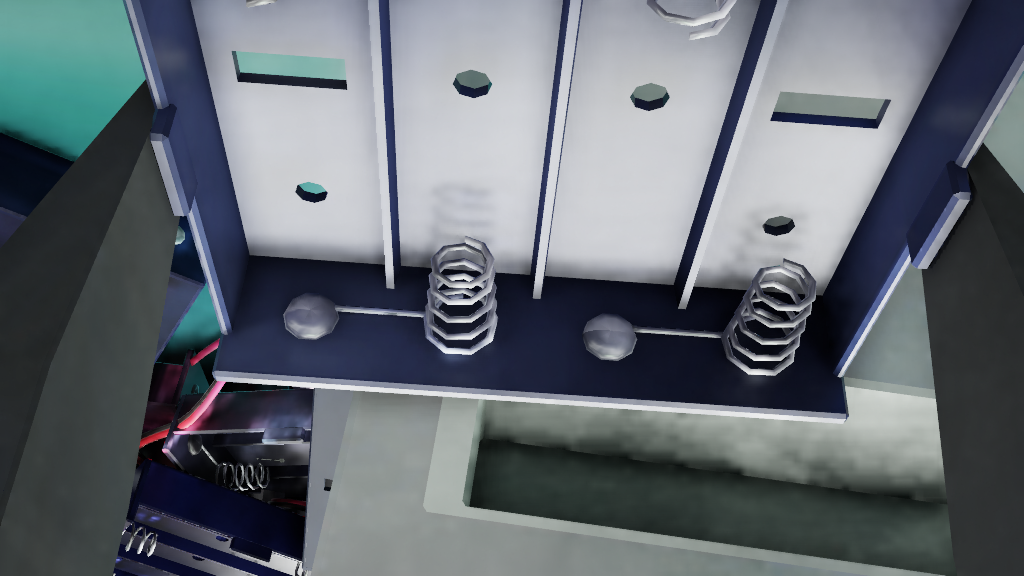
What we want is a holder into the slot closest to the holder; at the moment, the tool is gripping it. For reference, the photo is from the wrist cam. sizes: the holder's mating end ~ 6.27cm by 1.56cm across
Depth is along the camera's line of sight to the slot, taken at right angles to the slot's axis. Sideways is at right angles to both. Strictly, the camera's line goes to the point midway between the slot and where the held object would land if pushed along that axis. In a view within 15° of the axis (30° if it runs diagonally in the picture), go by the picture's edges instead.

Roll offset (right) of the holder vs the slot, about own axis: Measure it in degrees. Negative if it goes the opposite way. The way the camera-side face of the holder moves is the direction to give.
+4
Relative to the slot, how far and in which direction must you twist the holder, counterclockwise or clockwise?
Twist it 4° clockwise.
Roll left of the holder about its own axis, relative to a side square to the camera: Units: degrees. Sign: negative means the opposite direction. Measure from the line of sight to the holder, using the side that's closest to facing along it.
-4
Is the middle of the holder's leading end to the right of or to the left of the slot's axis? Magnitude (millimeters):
29 mm left
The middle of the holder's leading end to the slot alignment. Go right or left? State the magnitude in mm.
29 mm right
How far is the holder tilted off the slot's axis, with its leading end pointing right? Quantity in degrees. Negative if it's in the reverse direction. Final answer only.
+1
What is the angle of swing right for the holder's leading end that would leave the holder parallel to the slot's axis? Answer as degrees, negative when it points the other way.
-1
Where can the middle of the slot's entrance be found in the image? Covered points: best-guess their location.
[787, 461]
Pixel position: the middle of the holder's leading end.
[533, 340]
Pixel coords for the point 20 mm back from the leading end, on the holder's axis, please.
[549, 221]
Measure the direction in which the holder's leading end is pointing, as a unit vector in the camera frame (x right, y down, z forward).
[-0.06, 0.57, 0.82]
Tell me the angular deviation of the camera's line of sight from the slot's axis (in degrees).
30
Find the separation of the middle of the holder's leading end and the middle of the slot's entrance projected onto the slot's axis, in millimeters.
10
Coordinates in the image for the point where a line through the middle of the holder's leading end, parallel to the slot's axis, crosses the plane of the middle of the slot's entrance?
[526, 386]
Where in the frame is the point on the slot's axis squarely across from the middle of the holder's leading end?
[813, 419]
